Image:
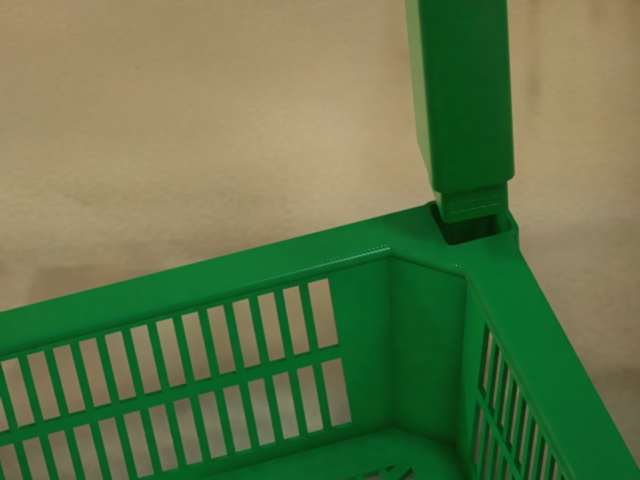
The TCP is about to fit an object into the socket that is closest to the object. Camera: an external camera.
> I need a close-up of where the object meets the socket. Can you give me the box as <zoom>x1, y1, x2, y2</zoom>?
<zoom>260, 0, 640, 380</zoom>
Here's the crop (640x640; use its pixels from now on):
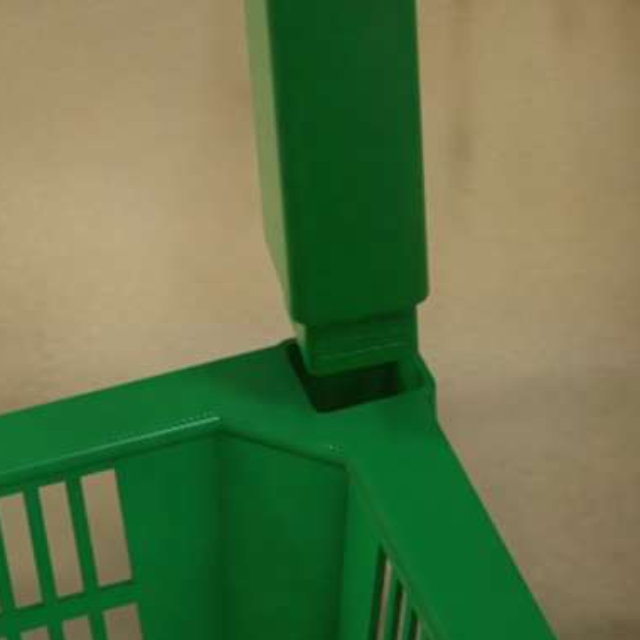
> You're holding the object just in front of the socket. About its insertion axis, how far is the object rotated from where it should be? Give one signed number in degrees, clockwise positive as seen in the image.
+4.7°
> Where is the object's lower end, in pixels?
(352, 329)
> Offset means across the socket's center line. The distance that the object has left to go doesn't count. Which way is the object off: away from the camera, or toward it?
toward
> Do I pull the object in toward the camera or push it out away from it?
Push it out away from the camera, 2.9 mm.
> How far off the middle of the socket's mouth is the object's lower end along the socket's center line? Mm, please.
8.8 mm
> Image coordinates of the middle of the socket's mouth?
(354, 366)
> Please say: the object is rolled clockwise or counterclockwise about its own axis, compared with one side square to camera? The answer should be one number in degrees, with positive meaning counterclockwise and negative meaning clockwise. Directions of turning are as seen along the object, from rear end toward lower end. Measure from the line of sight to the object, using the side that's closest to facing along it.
11.1
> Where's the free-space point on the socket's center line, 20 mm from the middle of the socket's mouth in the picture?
(345, 253)
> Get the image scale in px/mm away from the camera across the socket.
4.6
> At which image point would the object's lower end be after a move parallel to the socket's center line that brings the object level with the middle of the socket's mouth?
(355, 379)
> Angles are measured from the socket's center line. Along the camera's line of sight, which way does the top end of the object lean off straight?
Toward the camera
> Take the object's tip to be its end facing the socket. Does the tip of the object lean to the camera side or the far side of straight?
It leans to the far side, by 3.9°.
